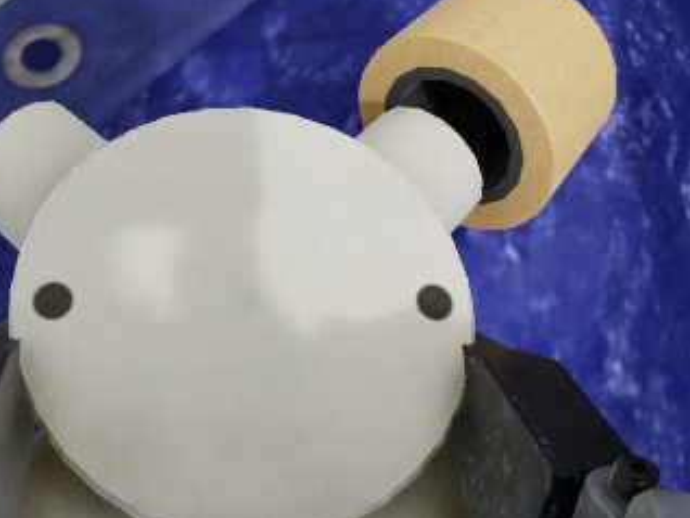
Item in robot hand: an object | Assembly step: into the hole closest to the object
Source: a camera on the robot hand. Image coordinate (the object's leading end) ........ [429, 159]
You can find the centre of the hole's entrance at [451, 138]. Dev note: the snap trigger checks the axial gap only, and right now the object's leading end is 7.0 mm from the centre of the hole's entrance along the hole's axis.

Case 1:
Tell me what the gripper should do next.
Tilt the object's tail end 7° to the near side, pivoting on its leading end. Move the object 2 mm to the near side. Then guide it straight in.
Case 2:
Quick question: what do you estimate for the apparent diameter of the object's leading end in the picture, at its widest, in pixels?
129
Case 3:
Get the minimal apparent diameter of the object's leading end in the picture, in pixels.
74
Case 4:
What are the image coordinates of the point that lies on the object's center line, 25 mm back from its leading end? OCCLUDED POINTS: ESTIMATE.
[349, 239]
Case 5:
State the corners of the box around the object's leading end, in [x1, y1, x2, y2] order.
[378, 105, 483, 212]
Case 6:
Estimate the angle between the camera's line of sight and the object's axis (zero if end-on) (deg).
53
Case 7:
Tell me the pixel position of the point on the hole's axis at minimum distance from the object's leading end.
[433, 156]
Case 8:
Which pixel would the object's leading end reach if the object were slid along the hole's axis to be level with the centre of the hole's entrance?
[447, 141]
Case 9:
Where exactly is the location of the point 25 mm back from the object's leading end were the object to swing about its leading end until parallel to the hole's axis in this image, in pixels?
[357, 234]
